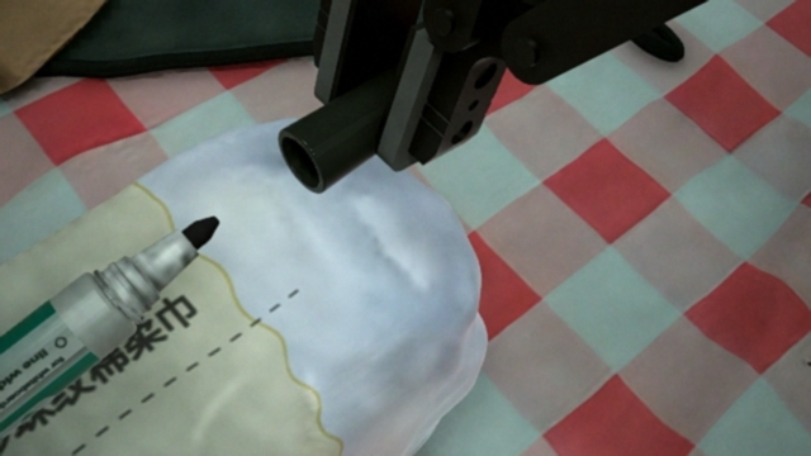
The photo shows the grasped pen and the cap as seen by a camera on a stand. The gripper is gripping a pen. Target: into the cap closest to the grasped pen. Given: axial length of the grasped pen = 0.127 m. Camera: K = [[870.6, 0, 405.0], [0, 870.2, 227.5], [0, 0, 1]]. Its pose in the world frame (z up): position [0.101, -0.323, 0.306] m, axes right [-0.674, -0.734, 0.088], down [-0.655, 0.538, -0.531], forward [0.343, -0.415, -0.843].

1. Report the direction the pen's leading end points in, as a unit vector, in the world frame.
[-0.01, -0.98, 0.20]
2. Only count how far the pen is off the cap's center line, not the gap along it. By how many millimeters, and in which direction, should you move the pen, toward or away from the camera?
1.5 mm toward the camera
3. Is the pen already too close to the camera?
No
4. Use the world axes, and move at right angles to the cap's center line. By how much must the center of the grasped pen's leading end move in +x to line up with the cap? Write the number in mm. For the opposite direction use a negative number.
-0.4
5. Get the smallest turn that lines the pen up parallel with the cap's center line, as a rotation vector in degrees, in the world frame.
[11, 0, 1]
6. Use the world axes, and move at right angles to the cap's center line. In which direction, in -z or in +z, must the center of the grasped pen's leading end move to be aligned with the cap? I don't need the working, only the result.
+z
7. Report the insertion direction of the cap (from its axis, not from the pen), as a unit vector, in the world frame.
[0.00, -1.00, 0.00]
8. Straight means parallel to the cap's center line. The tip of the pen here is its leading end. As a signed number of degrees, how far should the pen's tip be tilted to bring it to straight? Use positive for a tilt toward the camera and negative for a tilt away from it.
-10°
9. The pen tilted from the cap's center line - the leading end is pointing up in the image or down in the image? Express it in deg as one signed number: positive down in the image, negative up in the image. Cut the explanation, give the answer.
-5
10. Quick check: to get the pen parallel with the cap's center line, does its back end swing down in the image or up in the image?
up
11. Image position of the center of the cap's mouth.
(300, 162)
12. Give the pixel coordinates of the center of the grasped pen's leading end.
(217, 218)
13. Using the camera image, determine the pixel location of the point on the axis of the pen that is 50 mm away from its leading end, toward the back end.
(14, 377)
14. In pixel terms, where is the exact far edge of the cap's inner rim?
(291, 168)
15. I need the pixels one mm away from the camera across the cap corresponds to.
1.7
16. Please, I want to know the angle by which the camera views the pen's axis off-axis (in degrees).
85°
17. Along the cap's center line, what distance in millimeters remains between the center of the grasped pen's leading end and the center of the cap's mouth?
21.9 mm
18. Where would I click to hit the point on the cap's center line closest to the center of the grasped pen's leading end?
(217, 216)
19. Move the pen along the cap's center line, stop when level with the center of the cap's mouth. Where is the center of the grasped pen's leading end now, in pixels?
(299, 165)
